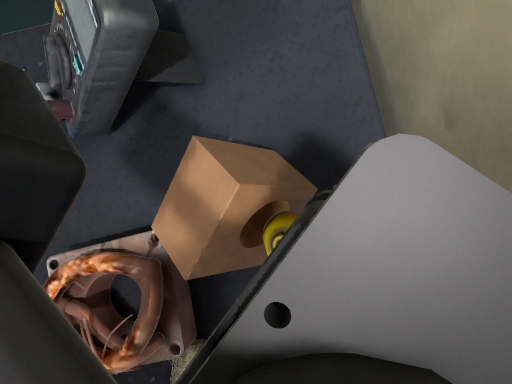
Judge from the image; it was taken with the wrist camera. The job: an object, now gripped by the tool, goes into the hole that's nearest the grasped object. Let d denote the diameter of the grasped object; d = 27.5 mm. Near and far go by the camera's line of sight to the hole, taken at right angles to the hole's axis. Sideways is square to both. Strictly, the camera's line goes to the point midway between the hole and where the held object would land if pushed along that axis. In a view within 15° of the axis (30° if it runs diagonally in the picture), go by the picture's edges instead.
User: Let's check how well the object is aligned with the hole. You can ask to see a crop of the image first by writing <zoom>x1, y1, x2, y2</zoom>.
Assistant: <zoom>210, 170, 320, 280</zoom>
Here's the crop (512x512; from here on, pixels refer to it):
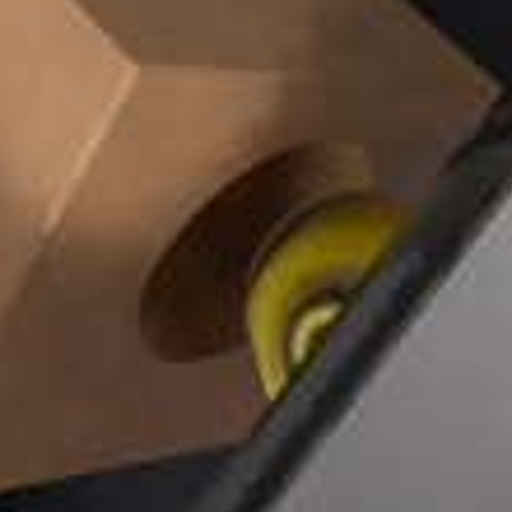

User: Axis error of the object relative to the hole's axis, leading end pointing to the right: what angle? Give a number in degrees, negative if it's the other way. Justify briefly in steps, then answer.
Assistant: Leading end at (290, 240)
10 mm back along its center line: (358, 304)
If it were straight, that would be at (351, 306)
The difference has a component of 6.4 px to the right
At about 9.98 px/mm, that's 6.4 / 9.98 = 0.6 mm
Its back end leans asin(0.6 / 10) = 3° that way, so its leading end points to the left
Answer: -3

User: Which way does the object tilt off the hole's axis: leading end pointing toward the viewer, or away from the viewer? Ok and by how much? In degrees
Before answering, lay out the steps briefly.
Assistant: Leading end at (290, 240)
10 mm back along its center line: (358, 304)
If it were straight, that would be at (351, 306)
The difference has a component of 5.0 px away from the viewer
At about 4.11 px/mm, that's 5.0 / 4.11 = 1.2 mm
Its back end leans asin(1.2 / 10) = 7° that way, so its leading end points toward the viewer
Answer: toward, 7°

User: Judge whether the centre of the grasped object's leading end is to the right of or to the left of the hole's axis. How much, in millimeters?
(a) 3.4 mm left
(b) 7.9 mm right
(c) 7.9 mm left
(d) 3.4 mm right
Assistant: d

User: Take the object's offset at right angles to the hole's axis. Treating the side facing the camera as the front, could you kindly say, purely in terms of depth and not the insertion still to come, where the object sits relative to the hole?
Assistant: In front of it

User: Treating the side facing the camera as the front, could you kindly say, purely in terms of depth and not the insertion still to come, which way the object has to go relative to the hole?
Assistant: Toward the back
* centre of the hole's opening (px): (258, 254)
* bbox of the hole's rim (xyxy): [136, 139, 372, 363]
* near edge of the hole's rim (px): (206, 201)
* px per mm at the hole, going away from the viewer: 4.4
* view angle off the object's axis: 70°
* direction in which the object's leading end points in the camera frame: [-0.67, -0.60, 0.43]
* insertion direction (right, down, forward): [-0.59, -0.60, 0.54]
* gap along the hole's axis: 3.0 mm
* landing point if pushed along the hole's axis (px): (272, 222)
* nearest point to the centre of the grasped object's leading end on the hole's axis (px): (275, 273)
